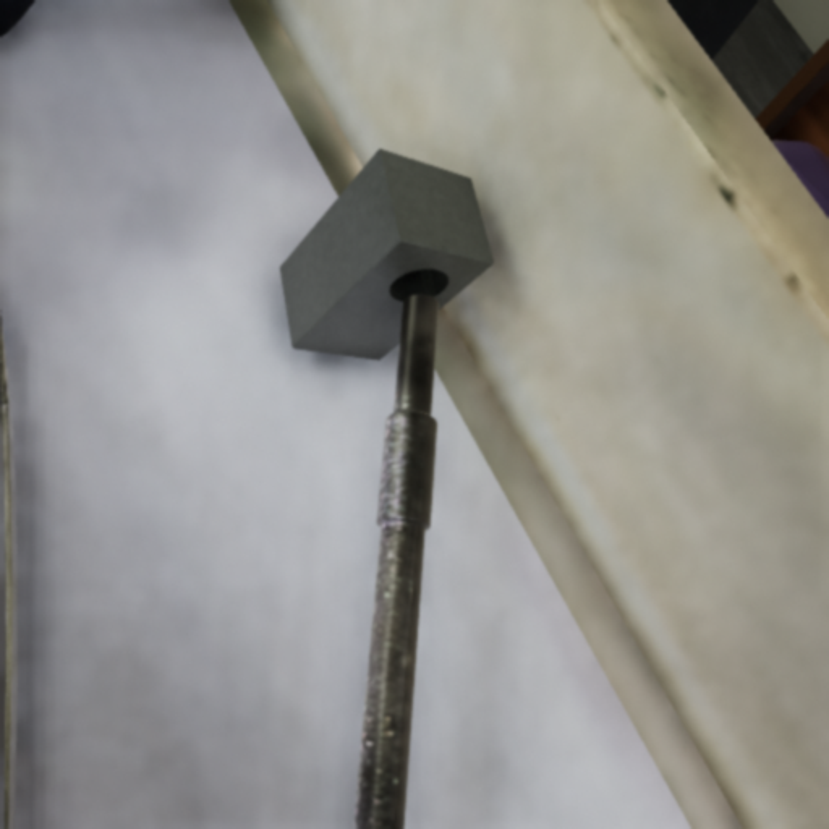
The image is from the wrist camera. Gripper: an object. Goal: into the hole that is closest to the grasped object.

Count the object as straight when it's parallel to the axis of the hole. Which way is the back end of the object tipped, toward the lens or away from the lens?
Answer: Toward the lens
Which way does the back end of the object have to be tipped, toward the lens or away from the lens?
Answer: Away from the lens
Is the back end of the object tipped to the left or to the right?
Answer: left
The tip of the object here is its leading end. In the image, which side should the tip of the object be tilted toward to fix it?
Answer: Left
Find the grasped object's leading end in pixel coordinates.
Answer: (421, 303)
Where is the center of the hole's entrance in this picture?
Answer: (419, 286)
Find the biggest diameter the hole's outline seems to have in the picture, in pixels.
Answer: 60 px
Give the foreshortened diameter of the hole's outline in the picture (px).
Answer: 31 px
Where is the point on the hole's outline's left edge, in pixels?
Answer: (389, 293)
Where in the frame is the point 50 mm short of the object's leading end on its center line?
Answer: (404, 509)
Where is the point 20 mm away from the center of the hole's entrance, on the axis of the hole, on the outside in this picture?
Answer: (436, 362)
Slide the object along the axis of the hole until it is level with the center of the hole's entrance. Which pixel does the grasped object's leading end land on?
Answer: (418, 292)
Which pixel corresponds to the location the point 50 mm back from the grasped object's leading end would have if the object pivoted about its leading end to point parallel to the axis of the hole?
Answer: (467, 506)
